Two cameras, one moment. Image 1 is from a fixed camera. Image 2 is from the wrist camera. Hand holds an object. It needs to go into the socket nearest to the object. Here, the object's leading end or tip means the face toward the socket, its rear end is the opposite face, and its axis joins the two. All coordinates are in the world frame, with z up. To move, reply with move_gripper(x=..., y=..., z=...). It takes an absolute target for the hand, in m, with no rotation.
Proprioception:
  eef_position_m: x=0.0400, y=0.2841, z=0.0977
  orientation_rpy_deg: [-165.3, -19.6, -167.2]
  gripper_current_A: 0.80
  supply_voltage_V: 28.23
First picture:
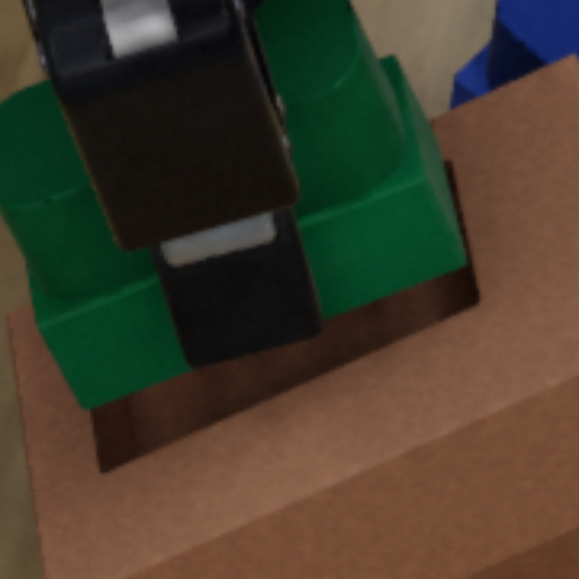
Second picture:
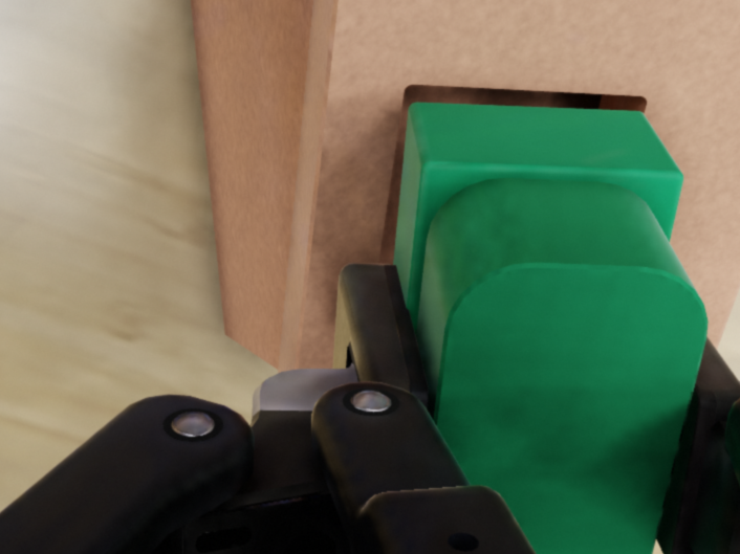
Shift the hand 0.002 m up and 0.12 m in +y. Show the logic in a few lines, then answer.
Now at x=0.0400, y=0.2841, z=0.0977
Move by x=0.0000, y=0.1200, z=0.0020
x: 0.0400 + 0.0000 = 0.0400
y: 0.2841 + 0.1200 = 0.4041
z: 0.0977 + 0.0020 = 0.0997
=> move_gripper(x=0.0400, y=0.4041, z=0.0997)
